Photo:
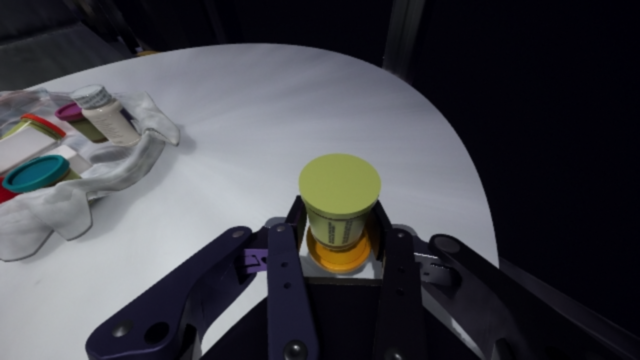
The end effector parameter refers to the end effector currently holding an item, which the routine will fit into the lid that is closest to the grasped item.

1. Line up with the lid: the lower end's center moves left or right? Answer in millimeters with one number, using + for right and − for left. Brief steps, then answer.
Lower end at (336, 226), lid at (338, 235)
Gap along the axis ≈ 8.2 mm
Pushed straight in, it lands at (335, 231)
Its miss has a component of 3.2 px left
Scale that way ≈ 1.31 px/mm
Offset = 3.2 / 1.31 = 2.4 mm
Answer: 2.4
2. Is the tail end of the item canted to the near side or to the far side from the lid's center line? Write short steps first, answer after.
If it were straight, the item would be seen about 28° from end-on
It's seen about 30° from end-on
Its tail end leans 30 - 28 = 2° to the far side, so its lower end points to the near side
Answer: Far side
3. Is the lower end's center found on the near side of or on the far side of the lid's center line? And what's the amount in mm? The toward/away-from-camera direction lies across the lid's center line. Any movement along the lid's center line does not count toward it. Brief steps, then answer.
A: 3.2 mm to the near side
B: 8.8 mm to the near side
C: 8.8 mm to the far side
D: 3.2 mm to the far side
Lower end at (336, 226), lid at (338, 235)
Gap along the axis ≈ 8.2 mm
Pushed straight in, it lands at (335, 231)
Its miss has a component of 3.9 px to the far side
Scale that way ≈ 1.2 px/mm
Offset = 3.9 / 1.2 = 3.2 mm
Answer: D
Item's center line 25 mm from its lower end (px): (337, 206)
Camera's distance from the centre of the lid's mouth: 16.4 cm
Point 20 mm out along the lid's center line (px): (339, 222)
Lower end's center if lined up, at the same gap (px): (339, 230)
